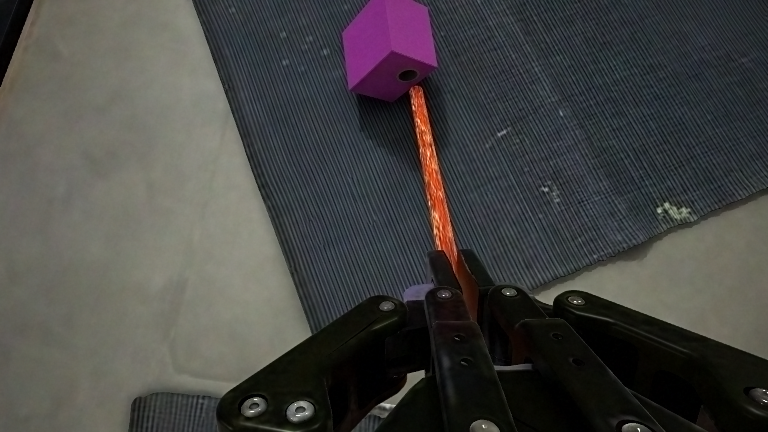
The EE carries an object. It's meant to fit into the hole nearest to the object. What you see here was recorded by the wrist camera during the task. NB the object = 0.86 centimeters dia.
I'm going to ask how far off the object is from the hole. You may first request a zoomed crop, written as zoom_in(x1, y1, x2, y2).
zoom_in(370, 50, 470, 150)
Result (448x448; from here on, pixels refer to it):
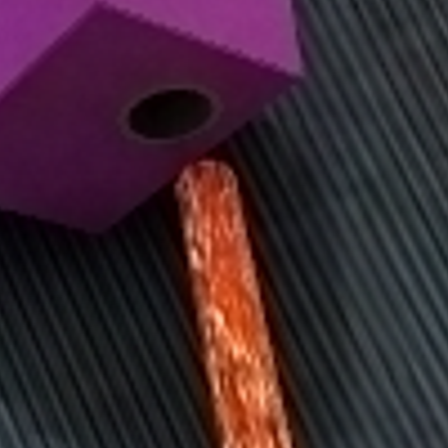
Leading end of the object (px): (205, 184)
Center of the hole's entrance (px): (170, 114)
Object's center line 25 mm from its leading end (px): (224, 284)
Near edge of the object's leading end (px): (201, 158)
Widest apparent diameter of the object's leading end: 60 px
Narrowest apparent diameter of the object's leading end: 51 px
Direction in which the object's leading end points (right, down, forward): [-0.05, -0.75, 0.66]
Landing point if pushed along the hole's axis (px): (196, 130)
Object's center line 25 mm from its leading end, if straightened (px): (230, 341)
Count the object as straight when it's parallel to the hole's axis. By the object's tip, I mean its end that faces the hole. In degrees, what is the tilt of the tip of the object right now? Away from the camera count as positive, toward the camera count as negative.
+28°
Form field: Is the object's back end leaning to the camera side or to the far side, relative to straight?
The back end leans 28° to the camera side.
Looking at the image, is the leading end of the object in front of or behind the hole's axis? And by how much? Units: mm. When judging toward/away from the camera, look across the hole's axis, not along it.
5.4 mm behind
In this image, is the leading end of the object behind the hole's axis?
Yes
